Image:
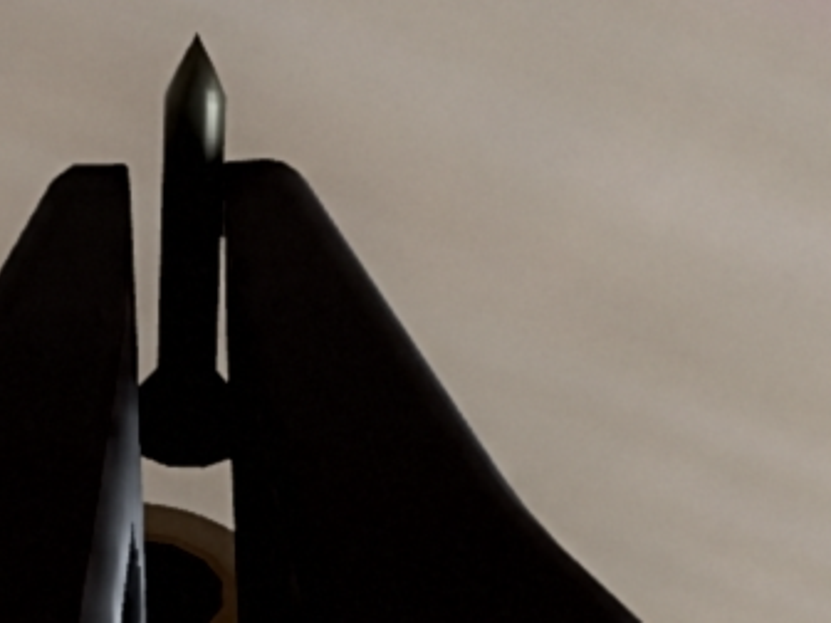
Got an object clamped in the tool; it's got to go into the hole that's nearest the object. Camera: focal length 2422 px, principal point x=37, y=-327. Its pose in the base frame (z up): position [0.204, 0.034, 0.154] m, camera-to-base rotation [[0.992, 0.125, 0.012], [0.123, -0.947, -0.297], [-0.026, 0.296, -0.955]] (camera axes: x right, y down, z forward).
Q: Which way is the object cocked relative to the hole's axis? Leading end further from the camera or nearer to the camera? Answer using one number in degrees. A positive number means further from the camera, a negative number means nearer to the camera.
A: 1

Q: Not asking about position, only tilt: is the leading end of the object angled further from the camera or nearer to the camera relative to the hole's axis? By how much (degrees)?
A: Further, 1 degree

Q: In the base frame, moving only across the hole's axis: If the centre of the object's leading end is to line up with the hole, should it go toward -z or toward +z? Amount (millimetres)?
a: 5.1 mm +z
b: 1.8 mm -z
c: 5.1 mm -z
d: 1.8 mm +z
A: b

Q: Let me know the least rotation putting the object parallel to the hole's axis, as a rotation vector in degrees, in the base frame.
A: [0, 0, -7]

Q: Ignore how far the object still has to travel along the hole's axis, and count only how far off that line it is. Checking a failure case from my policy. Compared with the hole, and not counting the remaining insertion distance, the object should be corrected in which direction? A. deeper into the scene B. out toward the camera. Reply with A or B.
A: A

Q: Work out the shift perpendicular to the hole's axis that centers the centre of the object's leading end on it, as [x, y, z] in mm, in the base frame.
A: [0.1, 0.0, -1.8]

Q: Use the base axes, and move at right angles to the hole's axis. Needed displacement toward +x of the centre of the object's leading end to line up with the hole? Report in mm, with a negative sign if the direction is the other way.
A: 0.1

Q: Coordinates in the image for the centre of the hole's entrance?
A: x=156, y=585

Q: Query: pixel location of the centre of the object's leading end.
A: x=184, y=429

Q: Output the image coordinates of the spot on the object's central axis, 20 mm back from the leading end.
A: x=197, y=33

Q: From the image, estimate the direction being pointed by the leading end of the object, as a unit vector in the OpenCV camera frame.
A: [-0.01, 0.95, 0.30]

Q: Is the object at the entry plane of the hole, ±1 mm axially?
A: No

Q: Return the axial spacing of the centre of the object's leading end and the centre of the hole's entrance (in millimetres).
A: 10.0 mm

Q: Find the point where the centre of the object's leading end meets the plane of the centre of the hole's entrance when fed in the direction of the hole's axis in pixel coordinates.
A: x=154, y=609
